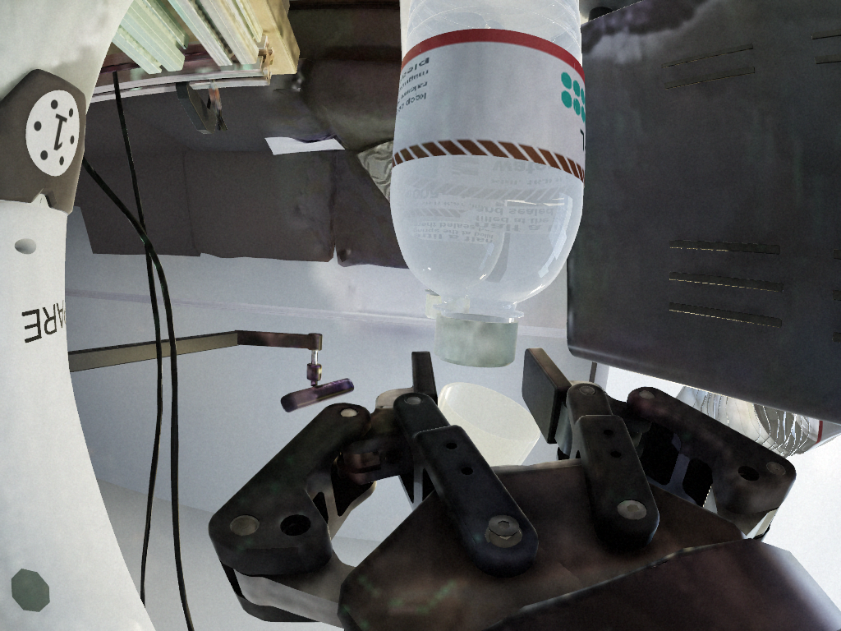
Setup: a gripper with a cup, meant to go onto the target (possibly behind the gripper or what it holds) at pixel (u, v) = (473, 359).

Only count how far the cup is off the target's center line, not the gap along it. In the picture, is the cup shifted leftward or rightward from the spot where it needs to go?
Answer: It's shifted rightward.

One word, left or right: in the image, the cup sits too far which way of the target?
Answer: right

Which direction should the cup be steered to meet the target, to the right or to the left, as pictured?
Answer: It should be steered to the left.

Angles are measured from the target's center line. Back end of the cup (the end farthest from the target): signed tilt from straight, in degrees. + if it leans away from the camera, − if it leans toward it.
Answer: 7°

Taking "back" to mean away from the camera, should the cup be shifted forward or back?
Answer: forward

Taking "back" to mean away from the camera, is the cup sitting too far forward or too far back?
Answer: too far back

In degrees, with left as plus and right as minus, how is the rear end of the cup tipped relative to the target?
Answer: +18°
